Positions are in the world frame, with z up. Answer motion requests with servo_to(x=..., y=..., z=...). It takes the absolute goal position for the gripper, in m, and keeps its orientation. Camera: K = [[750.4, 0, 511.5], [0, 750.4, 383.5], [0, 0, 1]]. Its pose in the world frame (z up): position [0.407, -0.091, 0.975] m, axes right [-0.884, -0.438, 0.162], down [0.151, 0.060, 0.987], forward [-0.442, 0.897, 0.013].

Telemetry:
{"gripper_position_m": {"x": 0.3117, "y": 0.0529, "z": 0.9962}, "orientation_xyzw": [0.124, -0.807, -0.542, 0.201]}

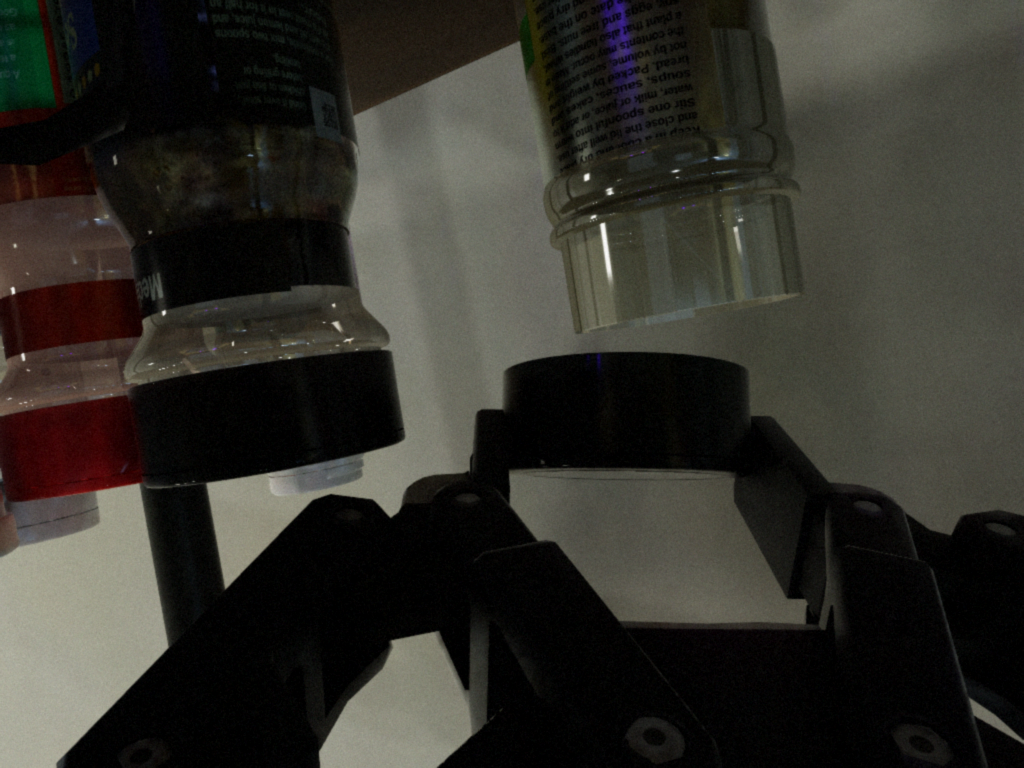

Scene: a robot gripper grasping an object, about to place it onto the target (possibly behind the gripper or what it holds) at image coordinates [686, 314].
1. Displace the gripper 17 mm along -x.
servo_to(x=0.2947, y=0.0529, z=0.9962)
